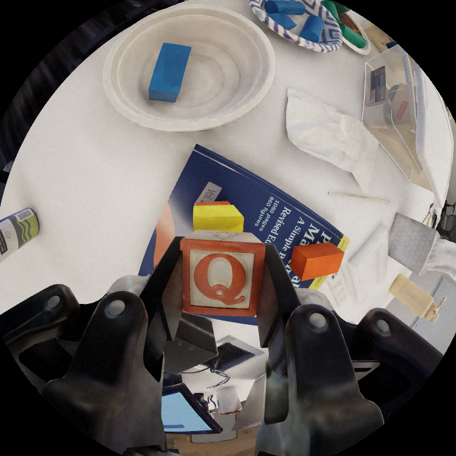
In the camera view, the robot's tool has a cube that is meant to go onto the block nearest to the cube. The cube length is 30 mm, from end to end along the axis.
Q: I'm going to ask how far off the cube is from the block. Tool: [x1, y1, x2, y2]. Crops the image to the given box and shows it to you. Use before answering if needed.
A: [120, 160, 290, 330]
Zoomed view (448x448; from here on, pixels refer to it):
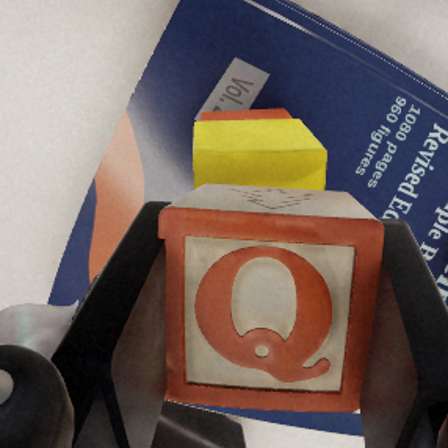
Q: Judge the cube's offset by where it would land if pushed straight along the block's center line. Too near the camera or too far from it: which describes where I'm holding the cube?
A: Too far from it.
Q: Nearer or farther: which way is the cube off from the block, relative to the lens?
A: Farther
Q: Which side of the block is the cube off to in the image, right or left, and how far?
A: Left, 0.8 mm
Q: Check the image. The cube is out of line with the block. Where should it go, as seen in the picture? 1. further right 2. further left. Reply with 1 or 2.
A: 1
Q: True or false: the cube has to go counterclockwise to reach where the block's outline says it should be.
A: True.
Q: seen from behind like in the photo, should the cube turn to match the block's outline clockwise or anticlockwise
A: anticlockwise
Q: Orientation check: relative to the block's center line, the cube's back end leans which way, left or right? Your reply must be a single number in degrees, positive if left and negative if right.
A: 6
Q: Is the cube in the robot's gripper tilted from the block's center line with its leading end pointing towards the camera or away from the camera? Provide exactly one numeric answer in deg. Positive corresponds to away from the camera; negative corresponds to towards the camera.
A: 18
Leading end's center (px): [271, 261]
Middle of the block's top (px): [261, 215]
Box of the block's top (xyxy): [192, 149, 328, 276]
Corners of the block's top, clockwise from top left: [192, 154], [328, 149], [320, 267], [199, 276]
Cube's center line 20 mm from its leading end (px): [268, 295]
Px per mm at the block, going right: 4.4
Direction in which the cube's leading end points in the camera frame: [-0.01, -0.09, 1.00]
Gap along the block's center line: 15.8 mm
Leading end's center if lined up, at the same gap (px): [272, 250]
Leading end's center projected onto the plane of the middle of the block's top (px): [260, 225]
